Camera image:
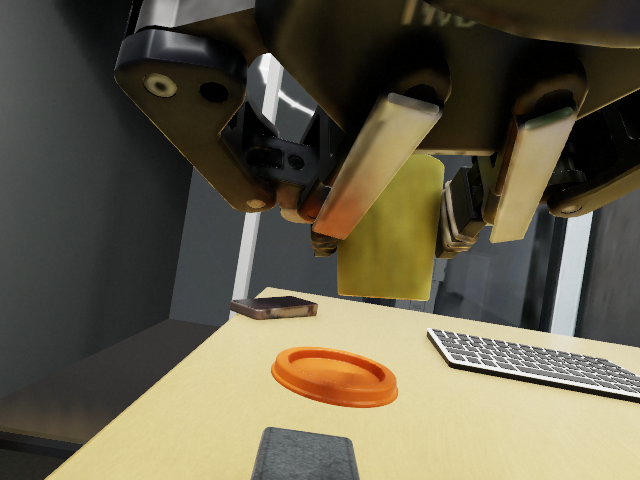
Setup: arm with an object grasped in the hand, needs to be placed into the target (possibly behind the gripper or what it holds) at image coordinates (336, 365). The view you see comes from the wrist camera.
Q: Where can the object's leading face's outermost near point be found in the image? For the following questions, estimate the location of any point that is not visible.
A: (384, 297)
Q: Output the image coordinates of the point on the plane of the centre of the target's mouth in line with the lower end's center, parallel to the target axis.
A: (370, 372)
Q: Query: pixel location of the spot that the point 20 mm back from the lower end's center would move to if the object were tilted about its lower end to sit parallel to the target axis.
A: (390, 248)
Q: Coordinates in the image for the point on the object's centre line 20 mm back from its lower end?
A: (384, 248)
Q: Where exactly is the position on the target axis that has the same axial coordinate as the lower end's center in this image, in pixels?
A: (348, 291)
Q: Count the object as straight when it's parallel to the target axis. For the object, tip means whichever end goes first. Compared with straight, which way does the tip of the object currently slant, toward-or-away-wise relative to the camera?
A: Toward the camera
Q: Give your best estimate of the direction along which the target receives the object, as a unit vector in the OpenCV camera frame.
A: [-0.16, 0.99, 0.00]
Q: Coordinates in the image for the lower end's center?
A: (382, 297)
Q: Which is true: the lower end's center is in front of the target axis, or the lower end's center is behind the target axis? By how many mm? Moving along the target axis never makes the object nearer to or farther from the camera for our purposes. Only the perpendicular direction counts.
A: in front, 0.5 mm
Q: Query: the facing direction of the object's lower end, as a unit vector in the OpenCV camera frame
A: [-0.07, 0.99, -0.14]
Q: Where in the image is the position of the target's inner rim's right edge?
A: (385, 375)
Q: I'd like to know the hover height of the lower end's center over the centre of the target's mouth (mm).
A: 30.5 mm
